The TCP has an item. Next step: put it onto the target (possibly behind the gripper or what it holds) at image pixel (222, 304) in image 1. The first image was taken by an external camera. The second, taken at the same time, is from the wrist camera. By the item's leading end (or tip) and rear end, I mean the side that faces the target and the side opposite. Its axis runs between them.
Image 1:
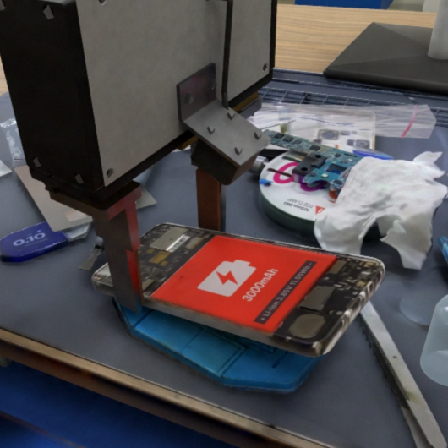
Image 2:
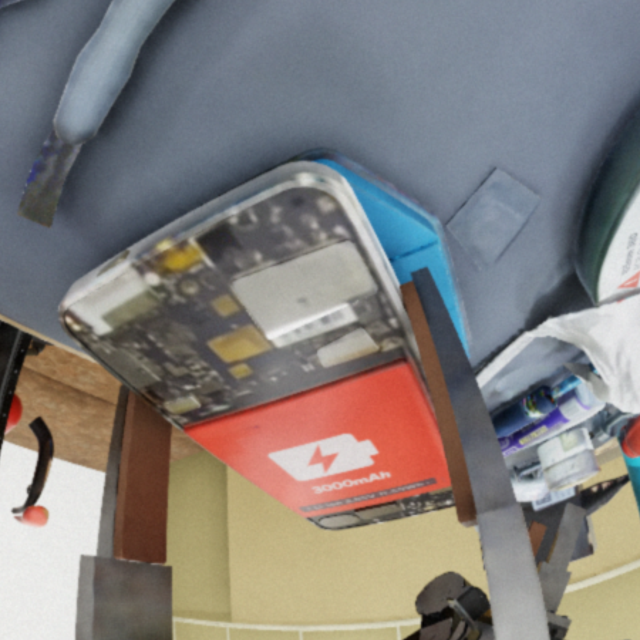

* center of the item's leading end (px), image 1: [226, 282]
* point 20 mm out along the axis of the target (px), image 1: [222, 278]
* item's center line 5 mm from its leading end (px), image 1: [224, 275]
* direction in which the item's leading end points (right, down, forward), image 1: [0.27, 0.82, 0.50]
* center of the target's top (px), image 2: [323, 357]
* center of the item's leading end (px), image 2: [330, 421]
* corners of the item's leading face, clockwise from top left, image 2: [59, 294], [332, 130], [477, 482], [325, 516]
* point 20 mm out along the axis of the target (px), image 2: [331, 414]
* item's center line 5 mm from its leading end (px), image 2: [330, 435]
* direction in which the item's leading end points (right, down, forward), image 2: [0.06, -0.71, 0.71]
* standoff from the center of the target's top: 20.2 mm
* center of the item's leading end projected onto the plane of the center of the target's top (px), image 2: [322, 364]
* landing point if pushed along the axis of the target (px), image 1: [226, 308]
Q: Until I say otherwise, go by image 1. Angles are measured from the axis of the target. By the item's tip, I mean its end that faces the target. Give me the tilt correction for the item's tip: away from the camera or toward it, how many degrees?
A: Away from the camera, 6°
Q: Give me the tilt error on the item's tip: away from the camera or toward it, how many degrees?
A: Toward the camera, 6°
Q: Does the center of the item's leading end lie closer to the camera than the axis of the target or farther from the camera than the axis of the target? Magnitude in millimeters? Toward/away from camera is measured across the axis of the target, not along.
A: closer, 3.9 mm
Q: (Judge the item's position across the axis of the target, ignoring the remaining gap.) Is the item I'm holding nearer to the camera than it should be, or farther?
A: It's nearer than it should be.
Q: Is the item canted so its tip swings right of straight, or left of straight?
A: Right
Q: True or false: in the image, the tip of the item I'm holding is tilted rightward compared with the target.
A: True
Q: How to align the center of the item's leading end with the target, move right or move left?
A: left
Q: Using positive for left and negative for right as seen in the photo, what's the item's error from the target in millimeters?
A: -2.2 mm
